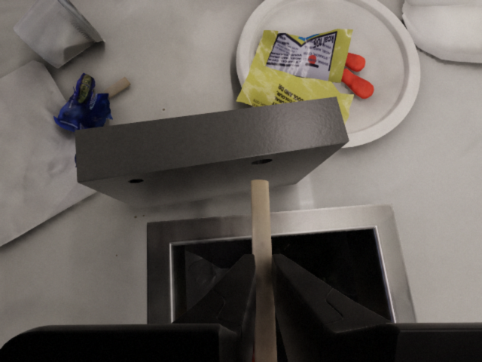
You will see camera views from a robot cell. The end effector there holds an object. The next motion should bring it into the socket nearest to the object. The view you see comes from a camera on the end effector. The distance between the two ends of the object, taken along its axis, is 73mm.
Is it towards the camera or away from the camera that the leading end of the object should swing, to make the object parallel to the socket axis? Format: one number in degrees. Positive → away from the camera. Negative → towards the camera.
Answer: -10
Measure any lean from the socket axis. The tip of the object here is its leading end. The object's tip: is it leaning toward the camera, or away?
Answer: away
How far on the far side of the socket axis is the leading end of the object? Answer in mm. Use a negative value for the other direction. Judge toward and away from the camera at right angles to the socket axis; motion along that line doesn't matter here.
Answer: -4.0
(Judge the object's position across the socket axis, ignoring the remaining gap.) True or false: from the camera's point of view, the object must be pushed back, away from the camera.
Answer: True
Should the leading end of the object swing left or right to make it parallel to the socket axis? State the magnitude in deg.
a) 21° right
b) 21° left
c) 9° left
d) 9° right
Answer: c
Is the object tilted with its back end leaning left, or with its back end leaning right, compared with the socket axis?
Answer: Left
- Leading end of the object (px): (259, 181)
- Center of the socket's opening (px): (261, 161)
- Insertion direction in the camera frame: [-0.18, -0.96, 0.22]
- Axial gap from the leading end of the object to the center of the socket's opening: 10.1 mm
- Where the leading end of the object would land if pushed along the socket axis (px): (255, 160)
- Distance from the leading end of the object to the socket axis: 4.9 mm
